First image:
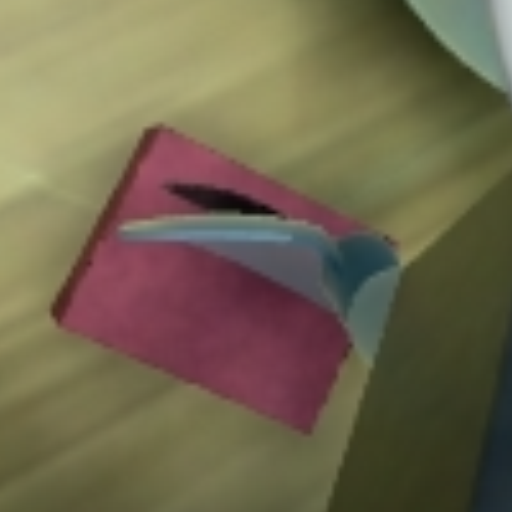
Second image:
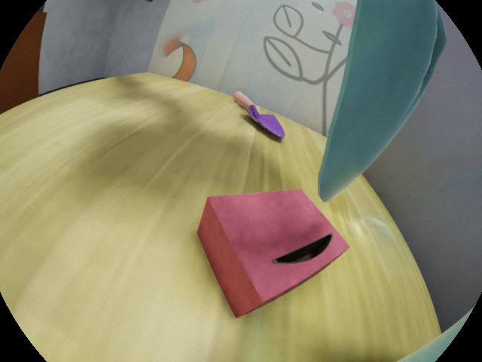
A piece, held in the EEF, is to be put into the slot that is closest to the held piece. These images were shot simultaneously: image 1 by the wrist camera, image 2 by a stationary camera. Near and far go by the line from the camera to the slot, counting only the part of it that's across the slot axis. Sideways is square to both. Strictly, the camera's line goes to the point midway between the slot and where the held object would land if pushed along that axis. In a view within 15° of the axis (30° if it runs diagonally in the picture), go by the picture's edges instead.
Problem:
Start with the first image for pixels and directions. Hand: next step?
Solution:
Tilt the piece's tail end 4 degrees down in the image, pivoting on its leading end. Shift the piece 0.57 cm right and 0.87 cm up in the image. Then push it straight in.
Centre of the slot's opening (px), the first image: (258, 217)
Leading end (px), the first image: (249, 264)
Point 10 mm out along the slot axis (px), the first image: (267, 220)
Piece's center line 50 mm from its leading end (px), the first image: (310, 269)
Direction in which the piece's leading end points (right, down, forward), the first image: [-0.40, 0.13, 0.91]
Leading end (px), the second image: (326, 200)
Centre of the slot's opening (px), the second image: (312, 250)
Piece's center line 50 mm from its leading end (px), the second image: (402, 94)
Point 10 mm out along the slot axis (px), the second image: (326, 236)
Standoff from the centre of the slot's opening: 2.01 cm
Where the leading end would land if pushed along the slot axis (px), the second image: (300, 232)
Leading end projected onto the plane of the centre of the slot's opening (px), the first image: (232, 257)
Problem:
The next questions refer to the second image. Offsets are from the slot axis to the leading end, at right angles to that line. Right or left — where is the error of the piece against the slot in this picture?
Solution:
Left
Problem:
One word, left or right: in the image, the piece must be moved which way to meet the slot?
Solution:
right
